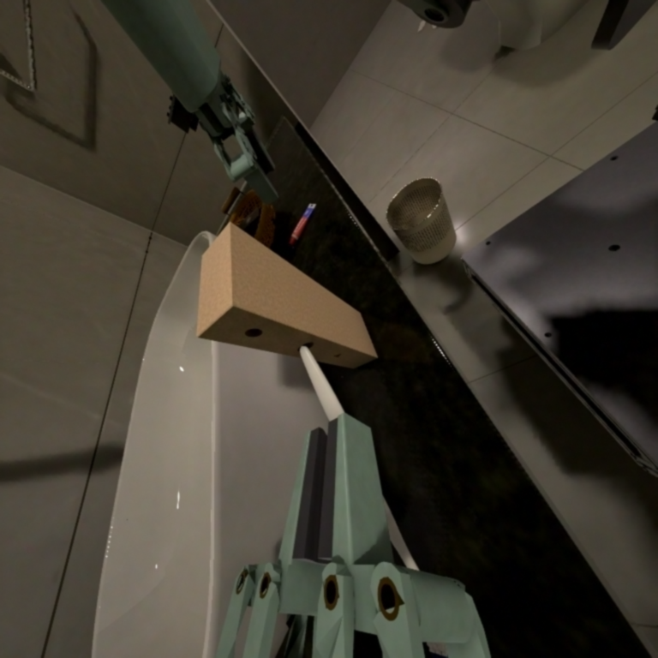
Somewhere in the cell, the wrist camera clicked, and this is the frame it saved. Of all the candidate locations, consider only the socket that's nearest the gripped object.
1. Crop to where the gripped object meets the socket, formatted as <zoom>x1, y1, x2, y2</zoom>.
<zoom>240, 310, 360, 430</zoom>
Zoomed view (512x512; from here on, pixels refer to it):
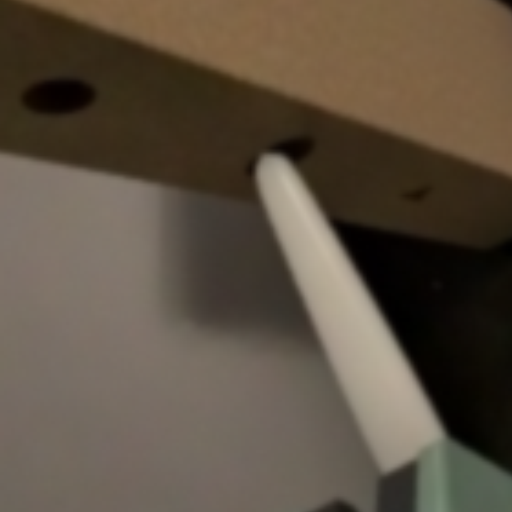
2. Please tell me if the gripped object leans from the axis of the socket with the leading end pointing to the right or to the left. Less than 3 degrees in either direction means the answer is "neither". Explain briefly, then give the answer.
Leading end at (264, 154)
30 mm back along its center line: (354, 334)
If it were straight, that would be at (305, 349)
The difference has a component of 51.4 px to the right
At about 7.08 px/mm, that's 51.4 / 7.08 = 7.3 mm
Its tail end leans asin(7.3 / 30) = 14° that way, so its leading end points to the left
Answer: Left
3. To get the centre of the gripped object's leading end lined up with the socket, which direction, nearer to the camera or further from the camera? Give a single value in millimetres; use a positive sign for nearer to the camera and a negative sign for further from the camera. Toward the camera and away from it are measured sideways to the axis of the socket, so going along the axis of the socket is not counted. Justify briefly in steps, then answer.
Leading end at (264, 154), socket at (280, 157)
Gap along the axis ≈ 1.0 mm
Pushed straight in, it lands at (263, 149)
Its miss has a component of 11.3 px nearer to the camera
Scale that way ≈ 2.63 px/mm
Offset = 11.3 / 2.63 = 4.3 mm
Answer: -4.3
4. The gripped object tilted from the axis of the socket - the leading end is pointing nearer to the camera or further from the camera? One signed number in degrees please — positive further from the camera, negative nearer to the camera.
-13
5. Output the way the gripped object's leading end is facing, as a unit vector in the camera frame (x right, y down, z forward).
[-0.46, -0.86, 0.21]
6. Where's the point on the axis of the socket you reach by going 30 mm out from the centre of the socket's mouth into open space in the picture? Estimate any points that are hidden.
(321, 344)
